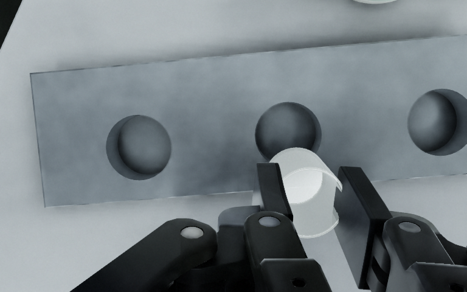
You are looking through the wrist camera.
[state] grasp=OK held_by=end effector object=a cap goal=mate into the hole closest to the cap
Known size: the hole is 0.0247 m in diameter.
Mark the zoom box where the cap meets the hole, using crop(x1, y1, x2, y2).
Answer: crop(170, 30, 430, 290)
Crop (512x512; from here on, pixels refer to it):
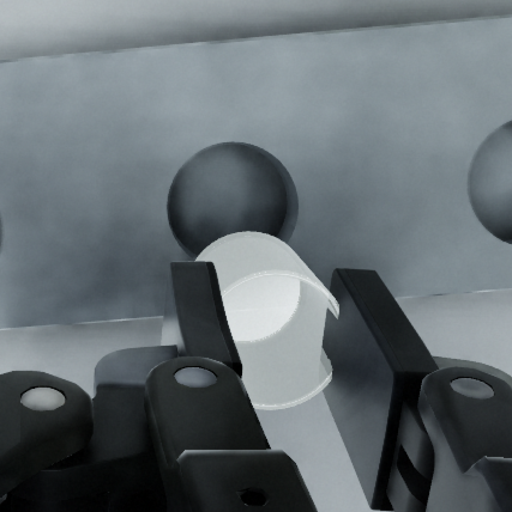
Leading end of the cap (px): [245, 289]
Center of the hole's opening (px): [232, 207]
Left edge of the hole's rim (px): [166, 207]
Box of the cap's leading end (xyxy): [184, 230, 306, 346]
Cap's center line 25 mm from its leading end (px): [269, 334]
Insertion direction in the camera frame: [0.03, -0.07, 1.00]
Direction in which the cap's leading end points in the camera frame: [-0.04, -0.24, 0.97]
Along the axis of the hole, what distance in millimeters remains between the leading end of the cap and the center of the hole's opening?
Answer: Can't tell exactly from nearly end-on: probably 0 to 21 mm. A side view would settle it.
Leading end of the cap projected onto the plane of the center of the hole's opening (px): [243, 286]
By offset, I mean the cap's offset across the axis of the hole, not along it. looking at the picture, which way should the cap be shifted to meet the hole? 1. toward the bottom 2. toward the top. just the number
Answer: 2
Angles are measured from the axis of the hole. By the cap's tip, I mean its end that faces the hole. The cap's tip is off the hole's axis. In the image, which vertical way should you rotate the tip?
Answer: Down
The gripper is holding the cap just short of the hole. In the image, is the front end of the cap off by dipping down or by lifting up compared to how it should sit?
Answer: up
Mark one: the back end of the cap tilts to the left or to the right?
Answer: right
